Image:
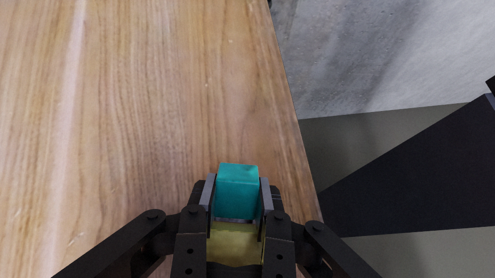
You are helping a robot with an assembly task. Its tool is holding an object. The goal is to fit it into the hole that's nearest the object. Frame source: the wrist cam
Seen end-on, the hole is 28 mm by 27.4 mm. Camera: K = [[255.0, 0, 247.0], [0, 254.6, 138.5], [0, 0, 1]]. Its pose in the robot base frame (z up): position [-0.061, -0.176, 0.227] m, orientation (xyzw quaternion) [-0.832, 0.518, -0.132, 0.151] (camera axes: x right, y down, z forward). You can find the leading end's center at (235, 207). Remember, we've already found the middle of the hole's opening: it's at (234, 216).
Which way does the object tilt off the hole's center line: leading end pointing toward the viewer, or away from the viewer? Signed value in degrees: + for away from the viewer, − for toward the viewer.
21

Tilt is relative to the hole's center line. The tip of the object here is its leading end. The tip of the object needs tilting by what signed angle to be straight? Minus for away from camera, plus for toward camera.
+21°

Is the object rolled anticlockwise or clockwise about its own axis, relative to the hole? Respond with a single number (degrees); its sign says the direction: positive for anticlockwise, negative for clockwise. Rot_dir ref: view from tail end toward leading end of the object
0

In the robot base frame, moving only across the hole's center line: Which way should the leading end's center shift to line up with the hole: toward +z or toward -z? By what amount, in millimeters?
Can't tell exactly from this view: probably between 7.0 mm -z and 4.0 mm +z. A closer look or another angle would help.

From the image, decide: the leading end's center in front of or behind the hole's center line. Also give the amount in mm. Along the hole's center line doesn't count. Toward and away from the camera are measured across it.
Can't tell exactly from this view: somewhere between 11.0 mm in front and 0.0 mm. I'd look again from closer, or from another side.

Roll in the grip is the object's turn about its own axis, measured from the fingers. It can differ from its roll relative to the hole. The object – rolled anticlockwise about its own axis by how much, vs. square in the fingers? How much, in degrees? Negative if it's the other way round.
0

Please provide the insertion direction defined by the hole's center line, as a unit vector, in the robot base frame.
[-0.87, -0.34, -0.36]

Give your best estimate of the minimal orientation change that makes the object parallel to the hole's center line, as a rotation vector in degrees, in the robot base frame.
[-8, 20, 0]

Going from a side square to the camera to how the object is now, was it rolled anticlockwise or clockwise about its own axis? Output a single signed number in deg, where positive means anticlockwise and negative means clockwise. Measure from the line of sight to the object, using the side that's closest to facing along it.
1

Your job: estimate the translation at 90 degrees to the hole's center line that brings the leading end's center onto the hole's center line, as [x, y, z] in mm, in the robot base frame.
[0.9, 0.6, -2.6]

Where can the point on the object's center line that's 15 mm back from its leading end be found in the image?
(236, 187)

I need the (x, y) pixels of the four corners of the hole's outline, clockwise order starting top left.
(215, 209), (253, 212), (255, 223), (211, 220)

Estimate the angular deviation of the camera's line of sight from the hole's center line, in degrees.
75°

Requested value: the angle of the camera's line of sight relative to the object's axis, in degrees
55°

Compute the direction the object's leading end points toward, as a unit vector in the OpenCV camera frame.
[-0.09, 0.94, 0.33]

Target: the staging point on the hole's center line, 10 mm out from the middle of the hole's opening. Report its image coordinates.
(235, 201)

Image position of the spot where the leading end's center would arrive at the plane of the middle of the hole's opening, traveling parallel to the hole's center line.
(234, 217)
